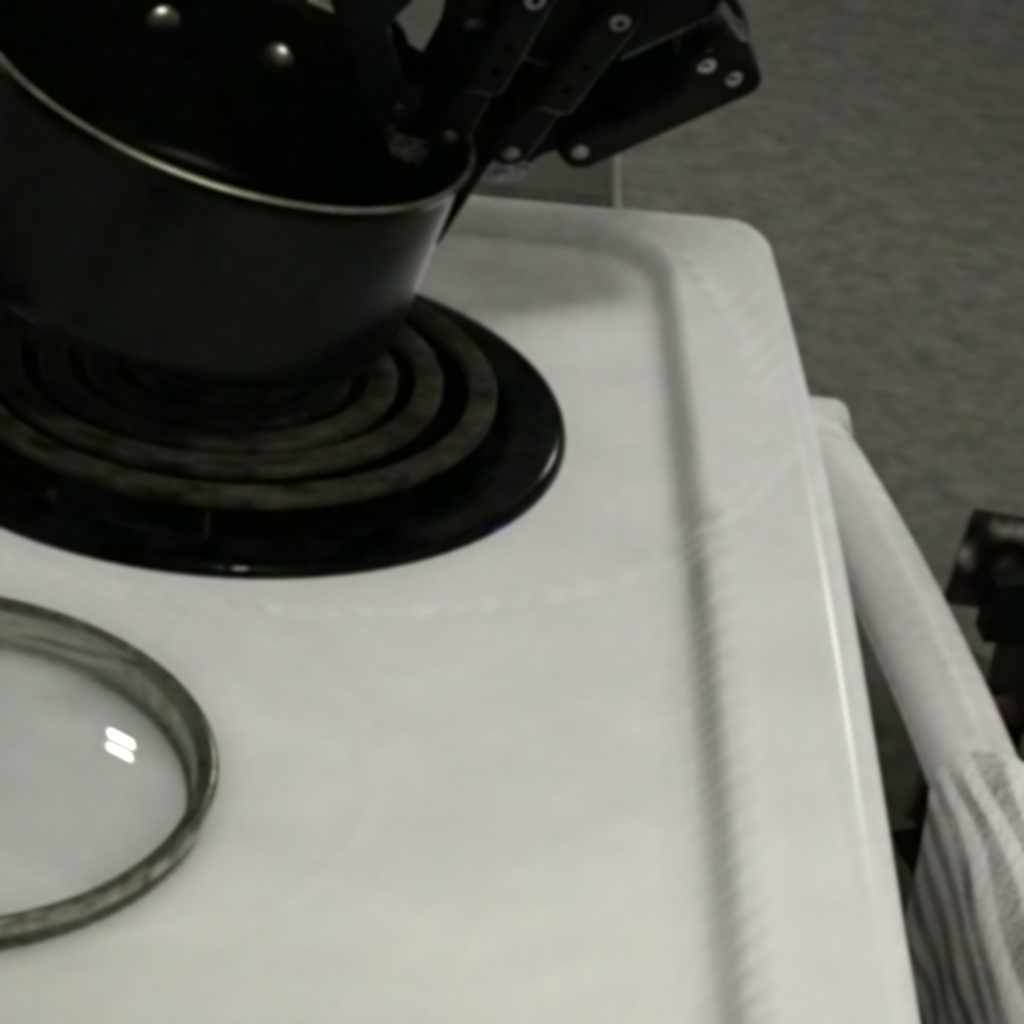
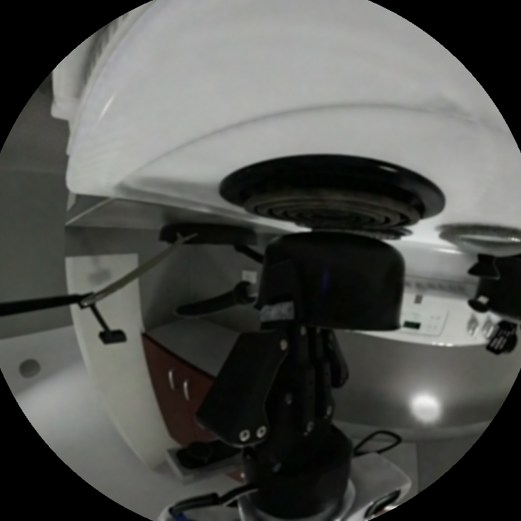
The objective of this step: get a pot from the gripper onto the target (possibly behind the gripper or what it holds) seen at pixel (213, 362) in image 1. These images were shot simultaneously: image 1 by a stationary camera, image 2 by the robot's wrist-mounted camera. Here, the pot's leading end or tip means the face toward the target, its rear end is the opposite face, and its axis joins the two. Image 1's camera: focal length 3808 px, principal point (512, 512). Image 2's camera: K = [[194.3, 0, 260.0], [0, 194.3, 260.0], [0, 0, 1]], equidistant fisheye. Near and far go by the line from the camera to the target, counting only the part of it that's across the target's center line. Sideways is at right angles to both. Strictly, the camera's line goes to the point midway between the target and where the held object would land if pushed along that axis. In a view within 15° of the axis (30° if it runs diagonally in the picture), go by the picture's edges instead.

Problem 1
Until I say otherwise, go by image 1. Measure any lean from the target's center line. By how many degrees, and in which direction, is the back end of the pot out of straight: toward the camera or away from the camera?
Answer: 2°, toward the camera

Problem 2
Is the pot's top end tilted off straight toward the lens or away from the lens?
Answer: Toward the lens, 2 degrees.

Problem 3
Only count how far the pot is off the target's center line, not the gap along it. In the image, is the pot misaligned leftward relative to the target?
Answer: Yes

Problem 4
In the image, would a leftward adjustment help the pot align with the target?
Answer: No

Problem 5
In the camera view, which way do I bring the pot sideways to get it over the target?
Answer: To the right

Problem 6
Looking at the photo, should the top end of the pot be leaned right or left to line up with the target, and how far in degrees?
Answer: Left, 14°

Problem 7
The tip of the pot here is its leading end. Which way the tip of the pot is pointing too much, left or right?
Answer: It points too much to the left.

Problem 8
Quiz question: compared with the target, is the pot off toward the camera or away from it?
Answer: Toward it
